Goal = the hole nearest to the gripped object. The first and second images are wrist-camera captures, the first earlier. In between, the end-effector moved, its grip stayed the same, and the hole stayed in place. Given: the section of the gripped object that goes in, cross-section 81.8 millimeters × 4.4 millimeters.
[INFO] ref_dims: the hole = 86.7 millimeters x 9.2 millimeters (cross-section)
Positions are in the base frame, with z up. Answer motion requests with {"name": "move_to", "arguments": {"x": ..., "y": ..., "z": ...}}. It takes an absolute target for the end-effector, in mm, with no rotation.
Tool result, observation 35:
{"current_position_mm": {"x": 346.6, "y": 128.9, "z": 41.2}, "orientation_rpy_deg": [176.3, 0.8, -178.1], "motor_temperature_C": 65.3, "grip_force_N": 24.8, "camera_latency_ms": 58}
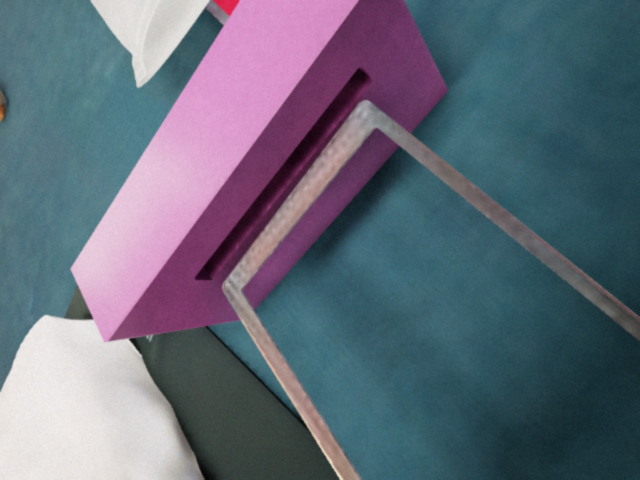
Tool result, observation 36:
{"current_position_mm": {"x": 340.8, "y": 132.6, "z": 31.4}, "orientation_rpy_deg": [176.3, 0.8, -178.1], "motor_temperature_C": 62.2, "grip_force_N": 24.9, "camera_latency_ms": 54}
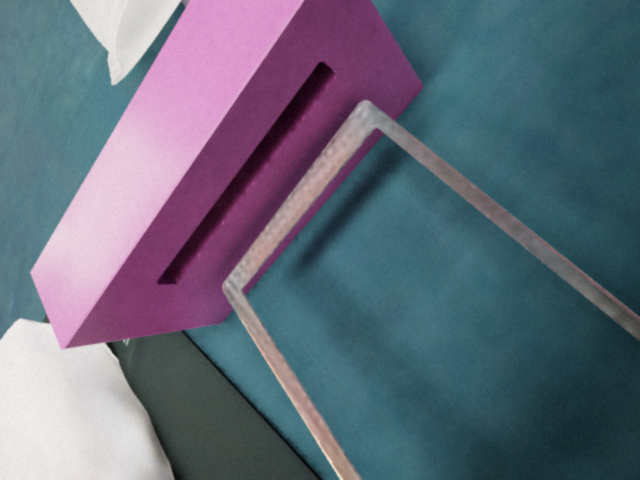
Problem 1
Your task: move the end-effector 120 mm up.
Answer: {"name": "move_to", "arguments": {"x": 340.8, "y": 132.6, "z": 151.4}}

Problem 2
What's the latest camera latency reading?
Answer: 54 ms

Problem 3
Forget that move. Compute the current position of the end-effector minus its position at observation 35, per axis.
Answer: {"x": -5.8, "y": 3.7, "z": -9.8}

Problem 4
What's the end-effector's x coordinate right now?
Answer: 340.8
